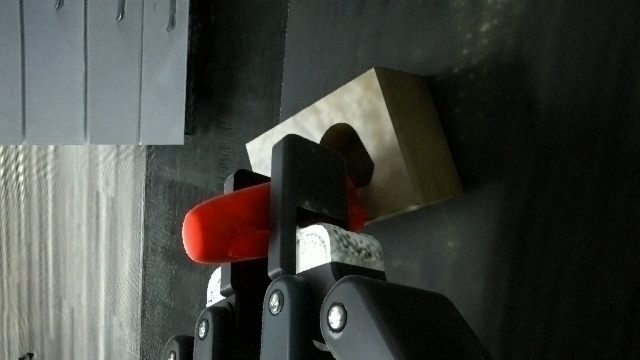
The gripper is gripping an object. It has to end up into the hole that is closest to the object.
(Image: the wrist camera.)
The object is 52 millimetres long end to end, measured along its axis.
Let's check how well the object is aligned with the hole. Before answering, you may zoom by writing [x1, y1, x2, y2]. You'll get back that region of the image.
[180, 90, 450, 360]
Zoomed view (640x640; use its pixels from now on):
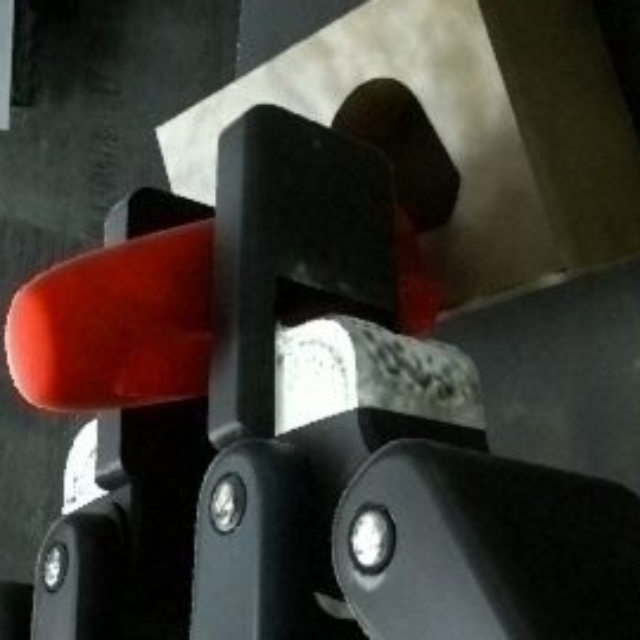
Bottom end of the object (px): (384, 275)
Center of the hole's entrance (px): (384, 169)
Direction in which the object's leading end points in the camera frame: [0.72, -0.11, 0.69]
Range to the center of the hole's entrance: 14.3 cm
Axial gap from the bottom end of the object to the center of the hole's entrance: 1.1 mm
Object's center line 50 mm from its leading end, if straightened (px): (64, 335)
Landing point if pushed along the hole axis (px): (389, 274)
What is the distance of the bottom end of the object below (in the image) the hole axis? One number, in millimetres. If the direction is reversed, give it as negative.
13.9
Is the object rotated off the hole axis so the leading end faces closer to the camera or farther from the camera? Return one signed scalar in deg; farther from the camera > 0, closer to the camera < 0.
-5
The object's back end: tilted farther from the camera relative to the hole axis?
Yes
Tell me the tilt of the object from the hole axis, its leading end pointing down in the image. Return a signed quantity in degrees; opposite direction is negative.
-2
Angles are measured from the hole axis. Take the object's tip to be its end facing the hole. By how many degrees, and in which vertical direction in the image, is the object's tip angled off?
2° up
